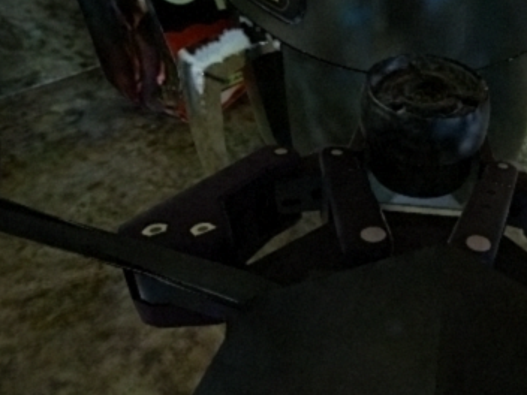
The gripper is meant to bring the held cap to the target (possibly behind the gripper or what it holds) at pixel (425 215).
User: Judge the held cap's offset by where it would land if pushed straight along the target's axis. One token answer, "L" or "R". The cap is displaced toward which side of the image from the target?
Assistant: L
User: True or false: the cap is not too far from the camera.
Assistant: False
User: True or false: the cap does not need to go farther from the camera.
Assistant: True
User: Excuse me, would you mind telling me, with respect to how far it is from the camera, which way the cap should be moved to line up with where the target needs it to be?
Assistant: Nearer the camera
